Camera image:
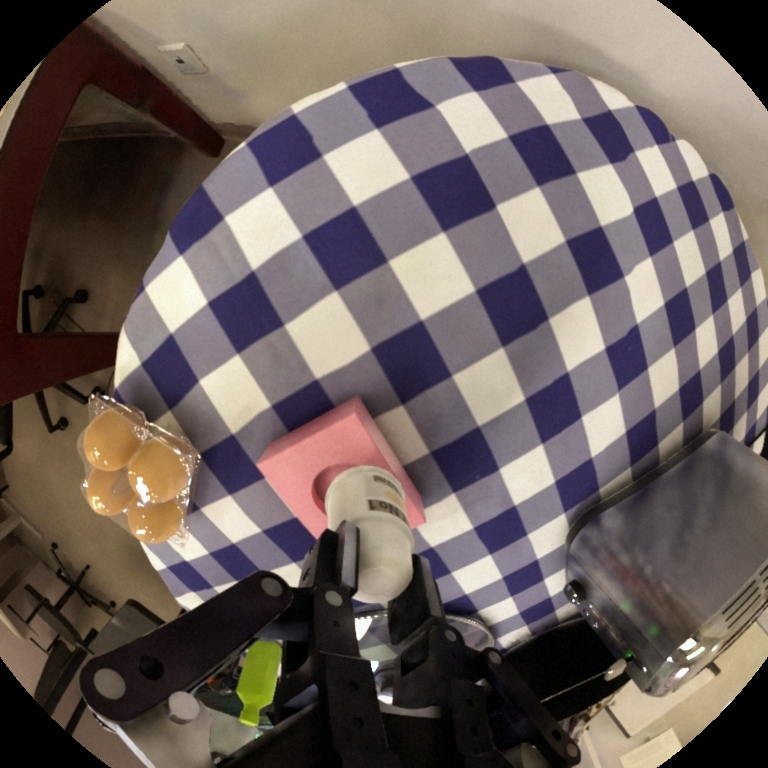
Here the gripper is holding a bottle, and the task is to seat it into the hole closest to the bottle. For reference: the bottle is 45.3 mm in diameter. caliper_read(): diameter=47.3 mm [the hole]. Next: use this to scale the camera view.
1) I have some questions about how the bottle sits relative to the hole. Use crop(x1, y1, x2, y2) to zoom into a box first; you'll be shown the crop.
crop(170, 340, 510, 680)
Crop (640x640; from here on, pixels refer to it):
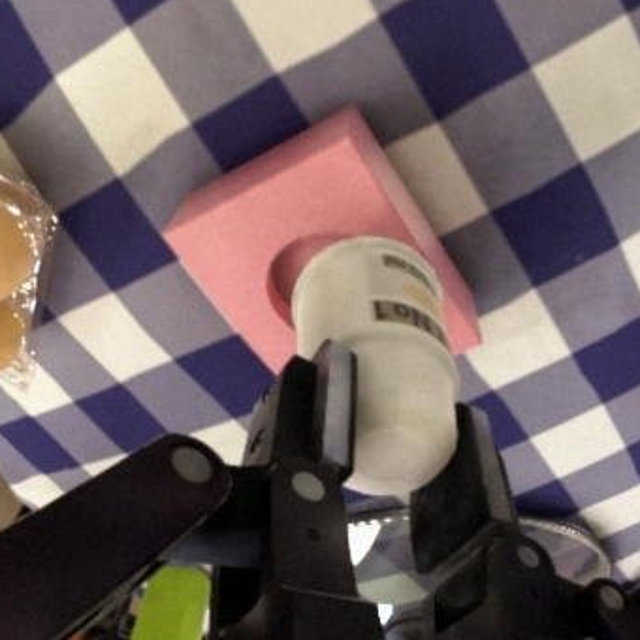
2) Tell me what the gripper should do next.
Tilt the bottle's back end 4° left and 11° farther from the camera, pivoting on its leading end. Move the bottle 11.4 mm left and 12.5 mm farther from the camera. Then guide it straight in.
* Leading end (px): [367, 305]
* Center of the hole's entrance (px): [333, 290]
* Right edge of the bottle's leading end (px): [441, 309]
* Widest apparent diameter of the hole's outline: 137 px
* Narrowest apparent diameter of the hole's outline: 110 px
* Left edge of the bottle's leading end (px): [292, 299]
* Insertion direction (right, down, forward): [-0.02, -0.26, 0.96]
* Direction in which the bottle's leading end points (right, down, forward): [-0.11, -0.09, 0.99]
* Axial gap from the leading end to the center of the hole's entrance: 23.9 mm
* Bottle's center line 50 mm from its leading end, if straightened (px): [362, 425]
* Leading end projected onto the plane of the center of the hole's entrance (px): [369, 263]
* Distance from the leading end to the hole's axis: 16.9 mm
